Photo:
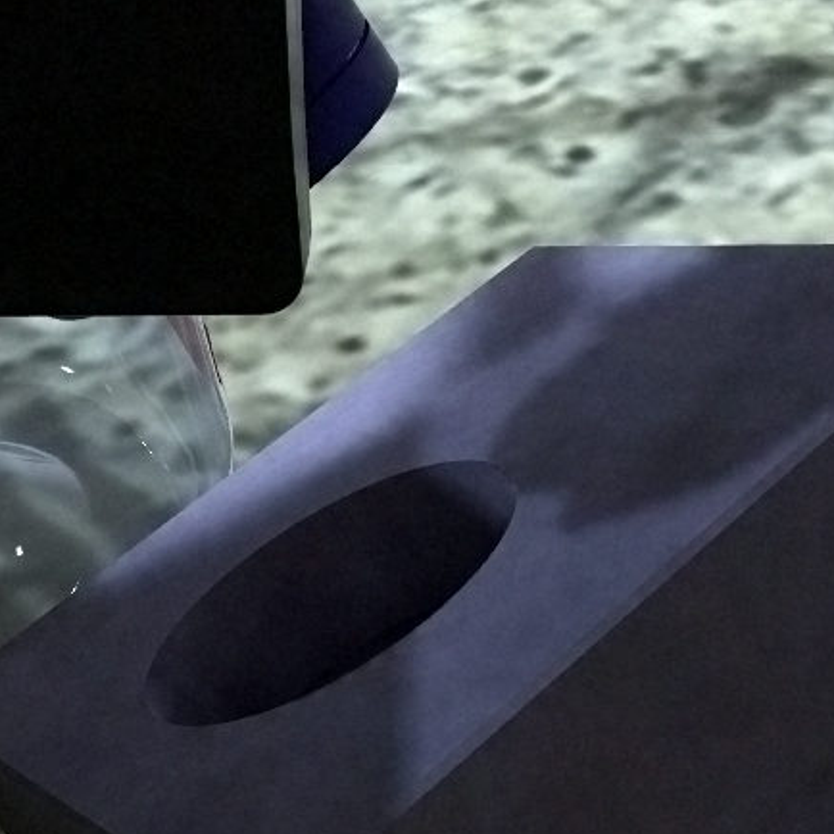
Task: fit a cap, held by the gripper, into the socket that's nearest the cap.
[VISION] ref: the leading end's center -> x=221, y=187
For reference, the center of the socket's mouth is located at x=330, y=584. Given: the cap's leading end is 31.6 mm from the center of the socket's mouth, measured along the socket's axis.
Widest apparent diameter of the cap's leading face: 432 px
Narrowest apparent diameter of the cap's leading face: 103 px
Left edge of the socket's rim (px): x=145, y=699
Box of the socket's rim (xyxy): [144, 460, 515, 726]
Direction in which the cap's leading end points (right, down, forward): [0.51, 0.77, 0.38]
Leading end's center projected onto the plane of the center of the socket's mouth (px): x=442, y=555
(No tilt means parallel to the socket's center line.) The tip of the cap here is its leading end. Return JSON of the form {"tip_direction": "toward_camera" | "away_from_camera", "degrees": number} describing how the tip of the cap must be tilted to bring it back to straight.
{"tip_direction": "toward_camera", "degrees": 3}
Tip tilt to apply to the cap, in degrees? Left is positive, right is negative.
+5°
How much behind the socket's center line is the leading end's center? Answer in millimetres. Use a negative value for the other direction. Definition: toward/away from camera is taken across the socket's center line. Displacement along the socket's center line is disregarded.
-6.9
